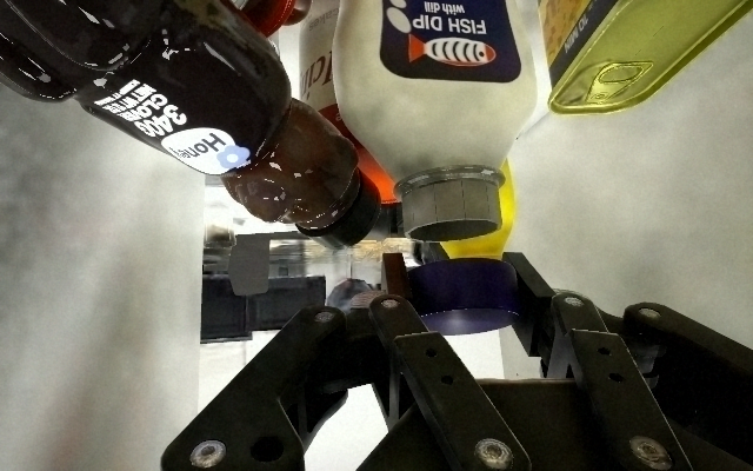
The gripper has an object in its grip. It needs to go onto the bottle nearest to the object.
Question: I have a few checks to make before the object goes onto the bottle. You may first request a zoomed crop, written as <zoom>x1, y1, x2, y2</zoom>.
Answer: <zoom>360, 210, 530, 380</zoom>
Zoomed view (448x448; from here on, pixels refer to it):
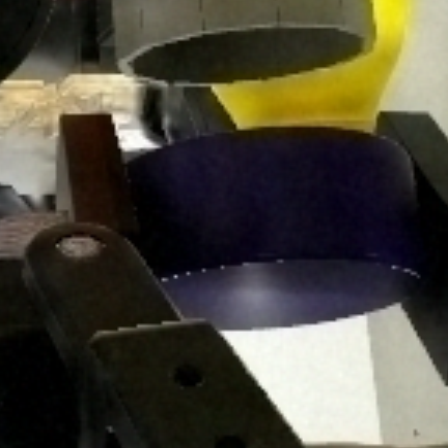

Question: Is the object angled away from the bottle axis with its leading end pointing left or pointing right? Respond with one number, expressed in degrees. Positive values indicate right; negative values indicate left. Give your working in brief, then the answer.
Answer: Leading end at (255, 177)
10 mm back along its center line: (262, 248)
If it were straight, that would be at (262, 250)
The difference has a component of 0.0 px left
At about 7.62 px/mm, that's 0.0 / 7.62 = 0.0 mm
Its back end leans asin(0.0 / 10) = 0° that way
Answer: 0

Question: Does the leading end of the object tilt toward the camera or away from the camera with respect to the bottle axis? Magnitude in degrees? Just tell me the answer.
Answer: Away, 12°

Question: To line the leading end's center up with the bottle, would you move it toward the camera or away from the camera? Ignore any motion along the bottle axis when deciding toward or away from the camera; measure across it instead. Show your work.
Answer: Leading end at (255, 177), bottle at (245, 58)
Gap along the axis ≈ 16.1 mm
Pushed straight on, it lands at (243, 63)
Its miss has a component of 4.6 px away from the camera
Scale that way ≈ 1.56 px/mm
Offset = 4.6 / 1.56 = 2.9 mm
Answer: Toward

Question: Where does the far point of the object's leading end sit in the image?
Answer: (259, 220)

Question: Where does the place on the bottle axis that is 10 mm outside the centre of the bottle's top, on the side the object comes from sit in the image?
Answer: (252, 129)

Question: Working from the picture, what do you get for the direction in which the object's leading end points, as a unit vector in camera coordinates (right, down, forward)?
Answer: [-0.02, -0.91, 0.42]

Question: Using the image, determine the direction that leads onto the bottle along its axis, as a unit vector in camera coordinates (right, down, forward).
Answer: [-0.06, -0.97, 0.22]

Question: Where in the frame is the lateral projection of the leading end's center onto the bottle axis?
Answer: (256, 174)

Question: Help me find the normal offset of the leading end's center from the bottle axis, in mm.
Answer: 3.0 mm
